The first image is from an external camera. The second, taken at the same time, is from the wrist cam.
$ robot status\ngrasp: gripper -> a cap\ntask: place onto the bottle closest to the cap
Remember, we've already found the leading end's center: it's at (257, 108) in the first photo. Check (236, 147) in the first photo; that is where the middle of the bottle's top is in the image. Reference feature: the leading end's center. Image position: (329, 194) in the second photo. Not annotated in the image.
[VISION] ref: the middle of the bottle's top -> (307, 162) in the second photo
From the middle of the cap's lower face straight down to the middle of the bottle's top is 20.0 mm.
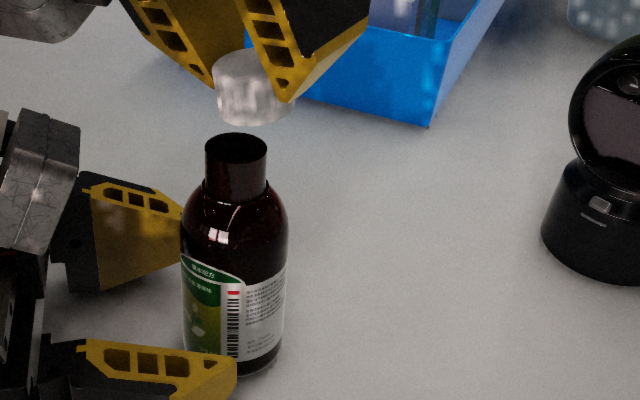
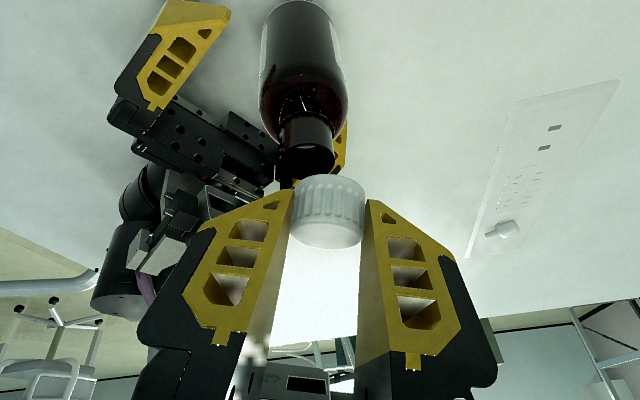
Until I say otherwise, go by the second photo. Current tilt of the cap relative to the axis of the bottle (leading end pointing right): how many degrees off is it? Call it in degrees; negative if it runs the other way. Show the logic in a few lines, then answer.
Leading end at (329, 194)
20 mm back along its center line: (326, 237)
If it were straight, that would be at (334, 235)
The difference has a component of 8.5 px left
At about 2.57 px/mm, that's 8.5 / 2.57 = 3.3 mm
Its back end leans asin(3.3 / 20) = 9° that way, so its leading end points right
So: +9
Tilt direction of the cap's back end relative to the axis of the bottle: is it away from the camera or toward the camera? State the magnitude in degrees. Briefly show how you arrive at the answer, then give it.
If it were straight, the cap would be seen about 54° from end-on
It's seen about 59° from end-on
Its back end leans 59 - 54 = 5° away from the camera, so its leading end points toward the camera
So: Away, 5°
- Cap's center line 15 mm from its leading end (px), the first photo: (251, 73)
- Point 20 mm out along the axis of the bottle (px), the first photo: (236, 104)
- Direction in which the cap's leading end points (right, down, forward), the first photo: [0.11, 0.82, 0.56]
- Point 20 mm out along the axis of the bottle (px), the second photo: (309, 197)
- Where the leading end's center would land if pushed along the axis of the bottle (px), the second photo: (325, 158)
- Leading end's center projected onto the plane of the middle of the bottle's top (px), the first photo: (256, 152)
